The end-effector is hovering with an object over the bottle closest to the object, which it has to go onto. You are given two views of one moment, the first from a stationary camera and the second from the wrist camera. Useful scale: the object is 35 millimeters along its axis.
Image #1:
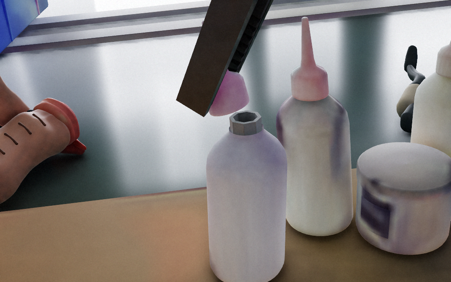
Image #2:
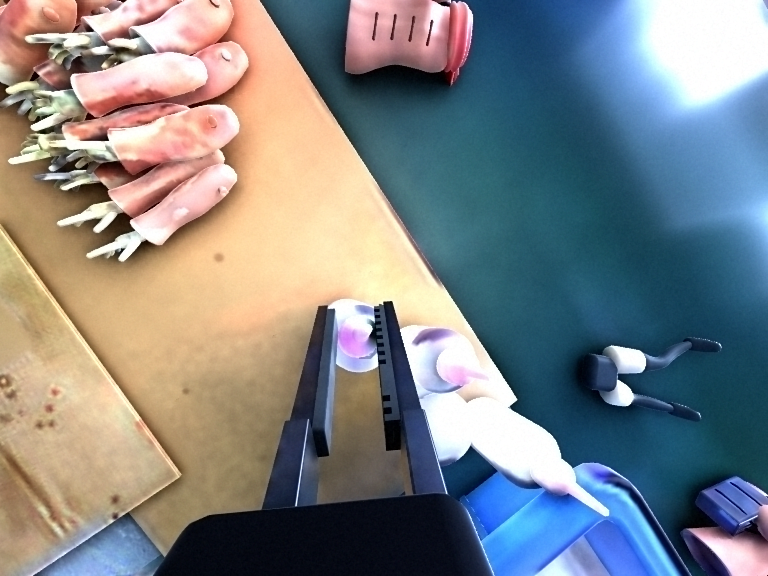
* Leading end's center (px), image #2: (356, 337)
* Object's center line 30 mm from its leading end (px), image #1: (207, 33)
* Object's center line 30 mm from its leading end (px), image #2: (364, 329)
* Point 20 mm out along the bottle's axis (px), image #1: (241, 69)

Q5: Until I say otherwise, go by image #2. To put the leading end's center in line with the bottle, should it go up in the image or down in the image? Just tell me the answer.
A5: Down
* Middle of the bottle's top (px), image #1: (245, 116)
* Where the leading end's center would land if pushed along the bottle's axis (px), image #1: (230, 119)
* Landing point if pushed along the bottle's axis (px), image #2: (356, 335)
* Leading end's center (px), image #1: (229, 108)
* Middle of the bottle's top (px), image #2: (365, 345)
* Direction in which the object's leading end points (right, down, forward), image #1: [0.28, 0.90, 0.33]
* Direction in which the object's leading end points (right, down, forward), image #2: [-0.17, 0.23, 0.96]

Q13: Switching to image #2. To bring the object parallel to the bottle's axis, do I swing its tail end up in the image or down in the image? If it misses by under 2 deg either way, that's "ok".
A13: Down

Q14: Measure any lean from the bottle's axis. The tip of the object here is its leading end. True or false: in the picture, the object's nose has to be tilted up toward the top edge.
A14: True

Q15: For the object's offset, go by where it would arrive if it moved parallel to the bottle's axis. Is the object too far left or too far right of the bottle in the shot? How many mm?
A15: Left, 4.1 mm

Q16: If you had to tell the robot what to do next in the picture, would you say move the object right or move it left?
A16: I'd say move it right.

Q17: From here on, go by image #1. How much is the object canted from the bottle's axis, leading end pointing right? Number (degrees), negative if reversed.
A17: 11
